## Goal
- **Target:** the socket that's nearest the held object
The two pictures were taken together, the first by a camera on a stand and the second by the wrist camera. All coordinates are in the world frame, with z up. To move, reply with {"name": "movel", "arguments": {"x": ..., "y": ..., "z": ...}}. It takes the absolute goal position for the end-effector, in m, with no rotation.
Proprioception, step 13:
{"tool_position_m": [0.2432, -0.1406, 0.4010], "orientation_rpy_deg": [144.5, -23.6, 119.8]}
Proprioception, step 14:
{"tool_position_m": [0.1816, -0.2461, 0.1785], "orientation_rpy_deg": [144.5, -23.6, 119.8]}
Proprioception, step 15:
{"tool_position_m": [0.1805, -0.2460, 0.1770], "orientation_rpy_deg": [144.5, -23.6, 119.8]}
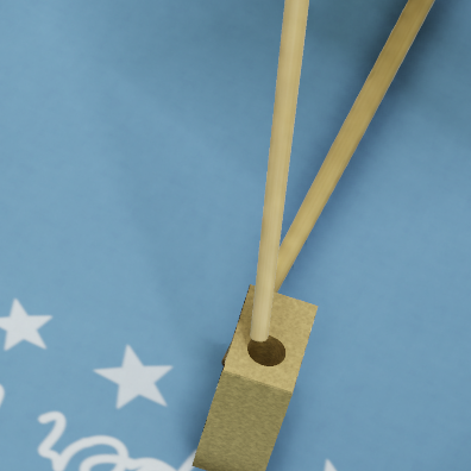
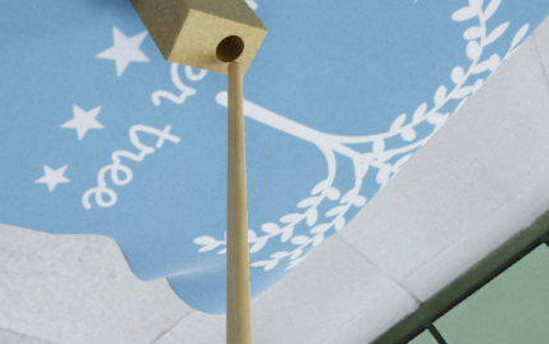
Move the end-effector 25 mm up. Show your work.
Now at [0.1805, -0.2460, 0.1770]
Move by [0.0000, 0.0000, 0.0250]
x: 0.1805 + 0.0000 = 0.1805
y: -0.2460 + 0.0000 = -0.2460
z: 0.1770 + 0.0250 = 0.2020
Answer: {"name": "movel", "arguments": {"x": 0.1805, "y": -0.2460, "z": 0.2020}}
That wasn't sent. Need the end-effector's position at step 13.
[0.2432, -0.1406, 0.4010]
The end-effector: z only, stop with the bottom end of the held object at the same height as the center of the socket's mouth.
{"name": "movel", "arguments": {"x": 0.1805, "y": -0.2460, "z": 0.1725}}
